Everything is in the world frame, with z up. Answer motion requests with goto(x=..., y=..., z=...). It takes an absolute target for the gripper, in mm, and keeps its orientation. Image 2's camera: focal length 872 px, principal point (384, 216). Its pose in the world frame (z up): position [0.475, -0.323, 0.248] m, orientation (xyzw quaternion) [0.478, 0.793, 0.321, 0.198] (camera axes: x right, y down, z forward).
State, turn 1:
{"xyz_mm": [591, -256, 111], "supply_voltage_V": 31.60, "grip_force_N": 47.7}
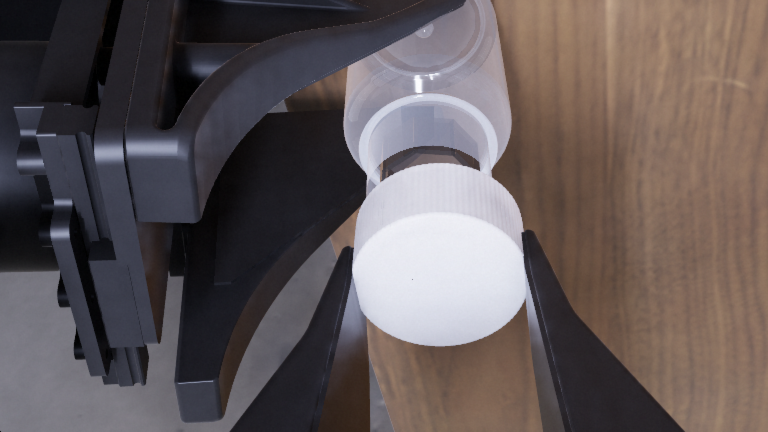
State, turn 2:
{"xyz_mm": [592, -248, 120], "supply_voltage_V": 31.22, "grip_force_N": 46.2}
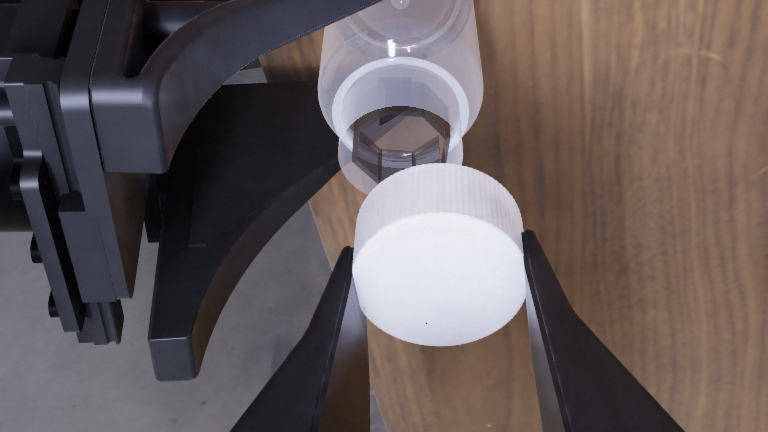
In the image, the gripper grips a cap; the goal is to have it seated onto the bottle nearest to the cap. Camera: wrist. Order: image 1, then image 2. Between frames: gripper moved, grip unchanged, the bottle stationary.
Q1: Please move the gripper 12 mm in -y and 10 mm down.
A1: goto(x=592, y=-260, z=110)
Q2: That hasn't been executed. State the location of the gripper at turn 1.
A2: [591, -256, 111]
